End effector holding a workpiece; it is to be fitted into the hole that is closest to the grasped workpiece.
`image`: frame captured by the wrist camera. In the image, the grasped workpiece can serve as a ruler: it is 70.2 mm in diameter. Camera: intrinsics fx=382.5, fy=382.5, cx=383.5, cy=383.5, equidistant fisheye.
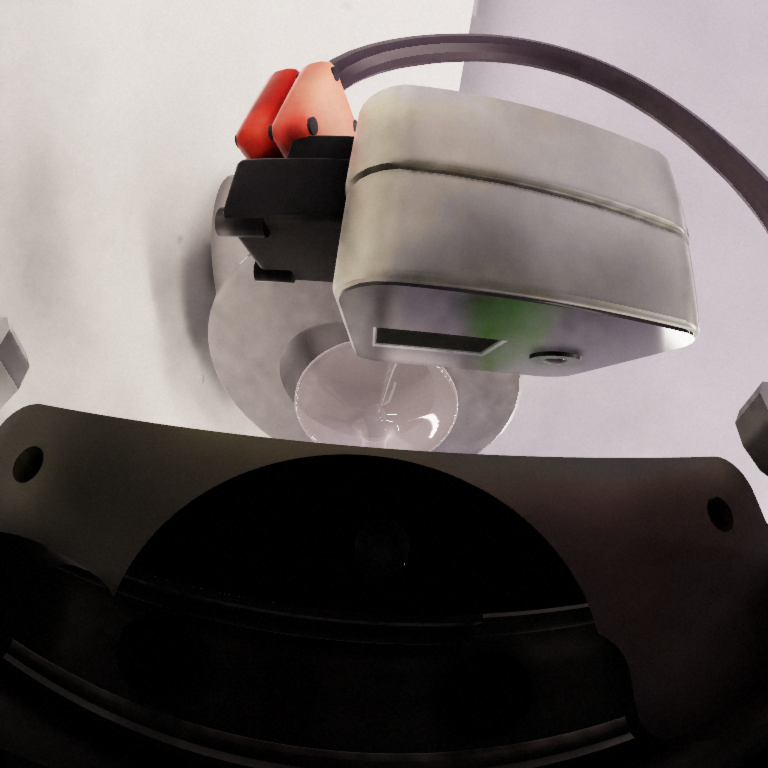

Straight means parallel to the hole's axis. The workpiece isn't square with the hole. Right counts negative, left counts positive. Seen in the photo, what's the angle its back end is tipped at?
-6.5°
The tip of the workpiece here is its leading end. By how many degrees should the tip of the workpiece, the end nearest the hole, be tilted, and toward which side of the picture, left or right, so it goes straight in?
6.5° to the right
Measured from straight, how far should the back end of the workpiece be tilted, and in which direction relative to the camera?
9.4°, away from the camera
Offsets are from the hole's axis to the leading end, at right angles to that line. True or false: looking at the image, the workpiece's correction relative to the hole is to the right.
False
